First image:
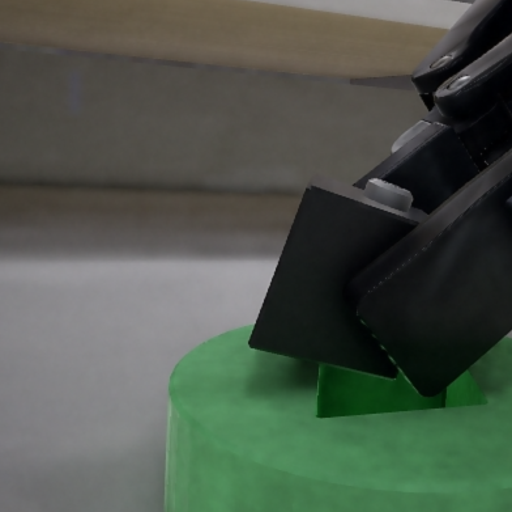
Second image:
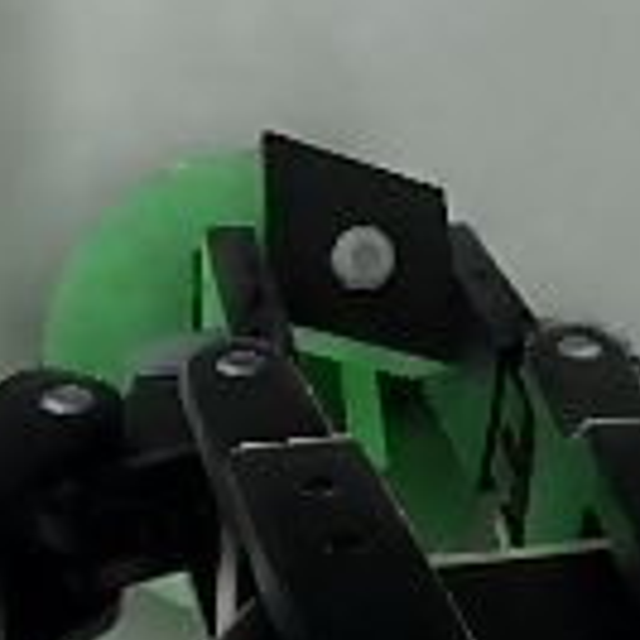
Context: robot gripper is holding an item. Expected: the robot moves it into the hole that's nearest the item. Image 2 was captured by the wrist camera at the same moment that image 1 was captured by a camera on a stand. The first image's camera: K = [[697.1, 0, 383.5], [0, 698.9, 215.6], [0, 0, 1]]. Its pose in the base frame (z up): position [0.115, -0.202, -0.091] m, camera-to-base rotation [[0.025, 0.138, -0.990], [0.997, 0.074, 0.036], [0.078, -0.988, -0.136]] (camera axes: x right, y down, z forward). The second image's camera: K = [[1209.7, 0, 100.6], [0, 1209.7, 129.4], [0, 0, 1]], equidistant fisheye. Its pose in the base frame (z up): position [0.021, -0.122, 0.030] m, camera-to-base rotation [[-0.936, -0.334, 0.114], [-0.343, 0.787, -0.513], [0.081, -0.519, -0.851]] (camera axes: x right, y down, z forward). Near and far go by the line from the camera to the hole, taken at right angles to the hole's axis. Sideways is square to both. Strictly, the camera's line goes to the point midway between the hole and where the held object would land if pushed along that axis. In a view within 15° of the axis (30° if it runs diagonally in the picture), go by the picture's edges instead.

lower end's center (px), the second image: [327, 275]
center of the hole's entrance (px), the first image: [393, 374]
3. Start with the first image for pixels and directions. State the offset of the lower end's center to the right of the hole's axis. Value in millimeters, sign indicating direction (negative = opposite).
-12.5
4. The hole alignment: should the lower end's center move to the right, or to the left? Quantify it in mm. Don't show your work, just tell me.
right, 12.5 mm
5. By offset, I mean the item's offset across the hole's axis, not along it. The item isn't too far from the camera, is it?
Yes, it is.
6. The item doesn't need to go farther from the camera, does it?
No, it doesn't.
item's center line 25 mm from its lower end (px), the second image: [363, 247]
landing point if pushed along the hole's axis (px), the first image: [319, 366]
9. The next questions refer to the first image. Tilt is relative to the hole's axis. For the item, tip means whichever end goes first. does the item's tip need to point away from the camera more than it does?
yes
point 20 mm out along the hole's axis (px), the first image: [403, 256]
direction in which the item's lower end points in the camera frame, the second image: [0.00, 0.26, 0.97]
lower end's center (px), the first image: [321, 338]
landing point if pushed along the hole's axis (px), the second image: [319, 288]
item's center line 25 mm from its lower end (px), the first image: [375, 198]
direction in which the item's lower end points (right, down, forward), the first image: [-0.36, 0.93, 0.10]
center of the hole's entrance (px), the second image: [287, 357]
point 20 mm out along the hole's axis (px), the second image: [320, 304]
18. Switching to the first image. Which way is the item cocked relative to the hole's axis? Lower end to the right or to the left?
left
